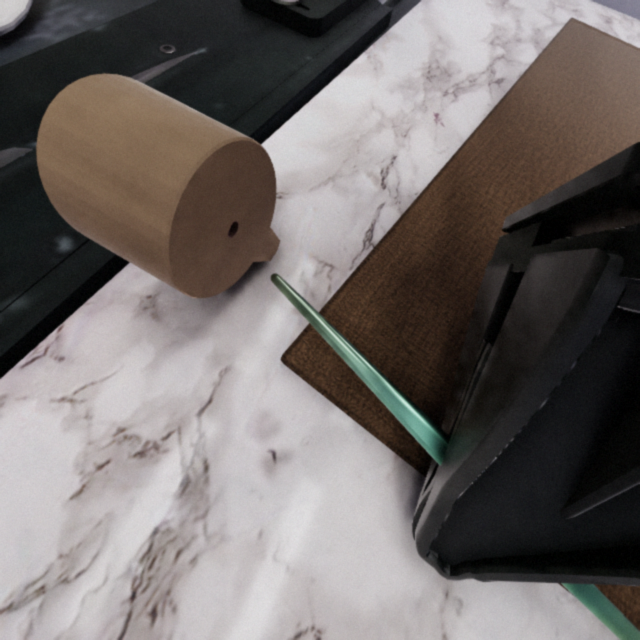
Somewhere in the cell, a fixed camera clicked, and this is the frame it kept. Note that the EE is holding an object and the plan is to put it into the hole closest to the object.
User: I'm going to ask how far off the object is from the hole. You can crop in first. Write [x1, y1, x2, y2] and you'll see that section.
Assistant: [140, 190, 330, 380]
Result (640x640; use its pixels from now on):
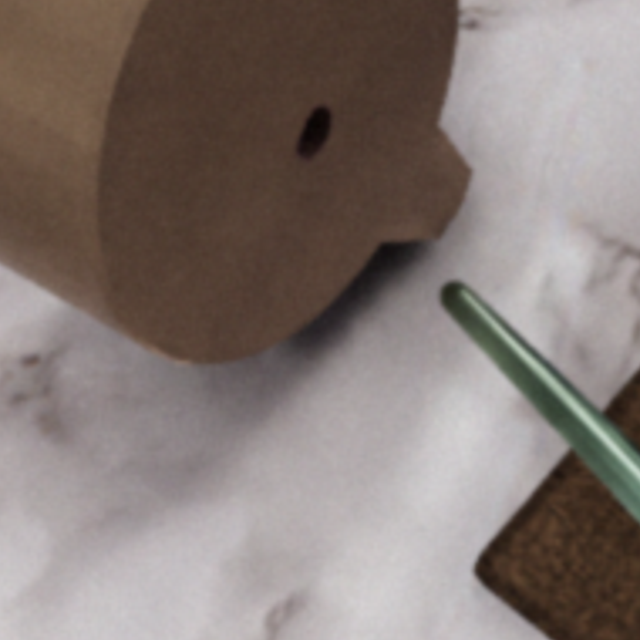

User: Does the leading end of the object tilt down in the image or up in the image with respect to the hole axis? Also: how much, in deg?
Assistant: 15° up

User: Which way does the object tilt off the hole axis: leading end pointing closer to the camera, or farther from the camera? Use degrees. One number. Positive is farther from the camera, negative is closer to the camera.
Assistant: 5

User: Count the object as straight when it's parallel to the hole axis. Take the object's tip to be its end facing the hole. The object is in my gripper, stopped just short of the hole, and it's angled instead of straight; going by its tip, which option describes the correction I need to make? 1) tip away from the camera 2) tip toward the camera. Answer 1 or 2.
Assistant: 2

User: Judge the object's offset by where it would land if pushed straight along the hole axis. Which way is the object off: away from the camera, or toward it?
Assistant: away

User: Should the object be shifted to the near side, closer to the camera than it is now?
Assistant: Yes
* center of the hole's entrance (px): [315, 133]
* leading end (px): [444, 286]
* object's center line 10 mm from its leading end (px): [521, 362]
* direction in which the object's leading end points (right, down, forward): [-0.70, -0.70, 0.13]
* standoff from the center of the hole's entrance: 15.2 mm
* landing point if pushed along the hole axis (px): [304, 207]
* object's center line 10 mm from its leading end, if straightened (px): [539, 339]
